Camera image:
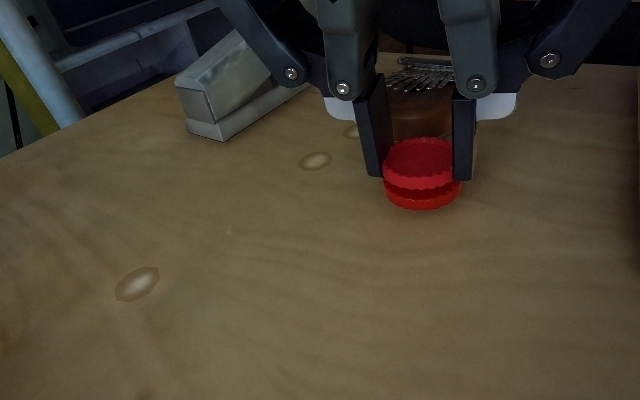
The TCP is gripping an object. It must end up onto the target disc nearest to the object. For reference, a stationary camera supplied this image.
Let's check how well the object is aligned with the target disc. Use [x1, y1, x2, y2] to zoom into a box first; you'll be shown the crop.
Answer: [340, 90, 490, 240]
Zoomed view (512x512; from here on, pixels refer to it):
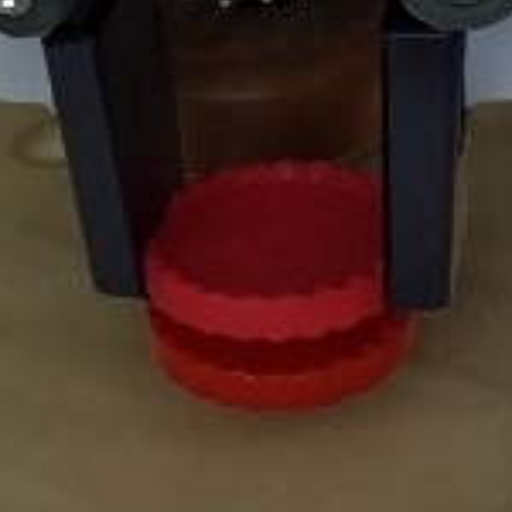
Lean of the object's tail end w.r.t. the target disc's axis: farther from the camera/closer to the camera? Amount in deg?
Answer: Farther, 1 degree
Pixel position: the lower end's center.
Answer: (275, 266)
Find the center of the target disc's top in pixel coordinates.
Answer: (276, 293)
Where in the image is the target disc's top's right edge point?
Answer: (414, 286)
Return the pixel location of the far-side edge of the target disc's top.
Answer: (274, 223)
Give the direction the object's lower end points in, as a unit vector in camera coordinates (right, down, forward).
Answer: [0.19, 0.79, 0.58]
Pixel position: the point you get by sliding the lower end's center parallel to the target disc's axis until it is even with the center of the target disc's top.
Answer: (277, 295)
